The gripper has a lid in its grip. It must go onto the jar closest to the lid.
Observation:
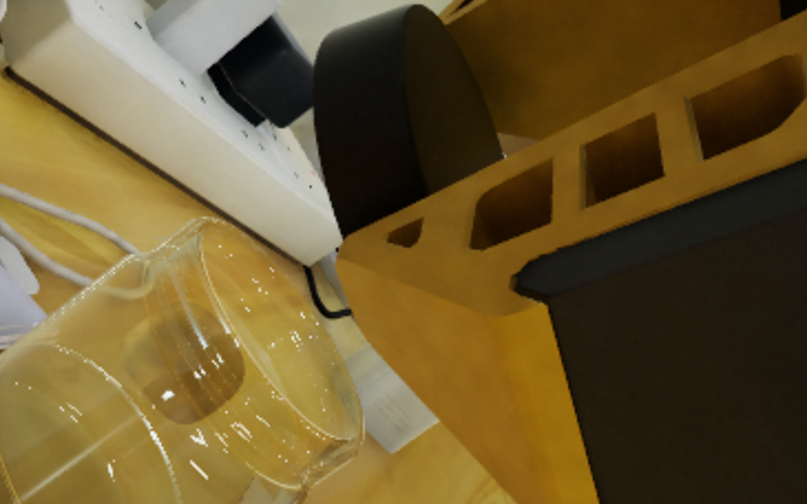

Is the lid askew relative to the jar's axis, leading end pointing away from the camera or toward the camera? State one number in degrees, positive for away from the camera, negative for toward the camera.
15
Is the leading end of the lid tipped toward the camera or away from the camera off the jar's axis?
away
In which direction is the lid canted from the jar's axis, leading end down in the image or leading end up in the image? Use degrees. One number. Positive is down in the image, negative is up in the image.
-21
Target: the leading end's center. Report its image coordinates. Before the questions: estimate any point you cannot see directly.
[383, 184]
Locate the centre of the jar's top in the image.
[282, 326]
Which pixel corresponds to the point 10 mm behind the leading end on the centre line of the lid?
[445, 168]
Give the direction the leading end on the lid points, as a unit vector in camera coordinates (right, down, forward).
[-0.85, 0.27, 0.45]
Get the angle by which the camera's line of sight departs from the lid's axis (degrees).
70 deg
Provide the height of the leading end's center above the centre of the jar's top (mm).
28 mm
